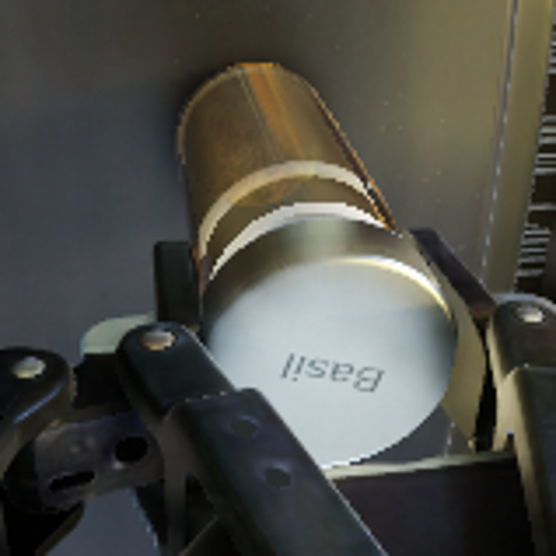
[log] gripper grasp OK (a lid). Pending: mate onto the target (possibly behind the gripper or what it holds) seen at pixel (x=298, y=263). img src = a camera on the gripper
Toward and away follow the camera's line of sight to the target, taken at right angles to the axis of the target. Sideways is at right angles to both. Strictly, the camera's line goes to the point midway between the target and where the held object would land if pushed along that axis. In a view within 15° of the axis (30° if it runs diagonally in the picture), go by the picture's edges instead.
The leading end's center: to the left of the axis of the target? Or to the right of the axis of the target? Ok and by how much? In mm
Left, 0.5 mm

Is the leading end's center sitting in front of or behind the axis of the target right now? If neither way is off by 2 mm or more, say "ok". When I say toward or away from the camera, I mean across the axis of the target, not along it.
In front

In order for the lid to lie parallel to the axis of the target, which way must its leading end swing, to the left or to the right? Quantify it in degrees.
0 degrees

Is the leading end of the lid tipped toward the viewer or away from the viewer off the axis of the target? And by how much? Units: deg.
Toward, 1 degree
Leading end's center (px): [317, 326]
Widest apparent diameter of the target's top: 204 px
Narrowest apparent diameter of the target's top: 174 px
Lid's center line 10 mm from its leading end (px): [328, 359]
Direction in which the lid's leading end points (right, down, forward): [-0.01, -0.45, 0.89]
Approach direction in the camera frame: [-0.01, -0.43, 0.90]
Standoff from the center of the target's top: 28.9 mm
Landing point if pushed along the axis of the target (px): [290, 248]
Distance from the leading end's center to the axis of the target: 4.0 mm
